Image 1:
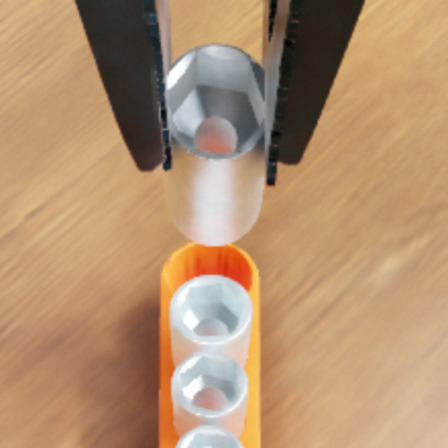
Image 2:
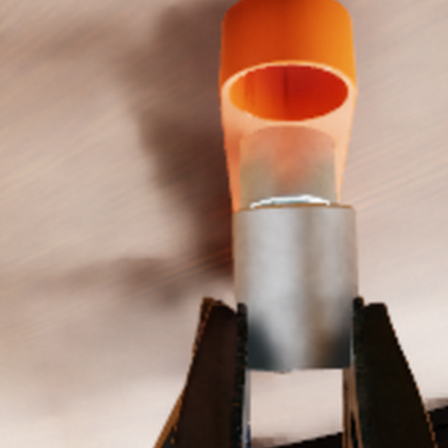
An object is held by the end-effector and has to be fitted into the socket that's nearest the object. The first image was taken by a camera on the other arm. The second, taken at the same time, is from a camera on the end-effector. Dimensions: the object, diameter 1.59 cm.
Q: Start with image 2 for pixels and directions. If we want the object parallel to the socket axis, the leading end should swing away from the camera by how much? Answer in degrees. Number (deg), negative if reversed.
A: 17
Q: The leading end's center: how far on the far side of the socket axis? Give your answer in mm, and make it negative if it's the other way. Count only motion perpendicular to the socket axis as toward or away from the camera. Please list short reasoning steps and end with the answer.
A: Image 2: leading end at x=294, y=209, socket at x=288, y=94
Image 1: leading end at x=213, y=198, socket at x=209, y=276
Let g be the gap along the axis, d the offset away from image 2's camera, and s the offset to the right in image 2
s ≈ 0.5 mm
In image 2 it looks 14.8 mm out along the axis: 0.88 g + 0.48 d = 14.8
In image 1 it looks 11.2 mm out along the axis: 0.68 g - 0.73 d + 0.02 s = 11.2
Solving: g = 16.7 mm, d = 0.2 mm
=> 0.2
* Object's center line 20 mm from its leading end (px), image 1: x=217, y=104
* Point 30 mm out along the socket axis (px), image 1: x=211, y=113
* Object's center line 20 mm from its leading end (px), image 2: x=299, y=364
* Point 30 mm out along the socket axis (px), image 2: x=292, y=307
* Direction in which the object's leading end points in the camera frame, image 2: [-0.04, -0.95, 0.30]
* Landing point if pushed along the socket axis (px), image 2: x=291, y=95
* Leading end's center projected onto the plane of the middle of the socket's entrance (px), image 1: x=212, y=277
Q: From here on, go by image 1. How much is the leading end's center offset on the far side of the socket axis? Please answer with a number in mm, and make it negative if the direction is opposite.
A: -0.3
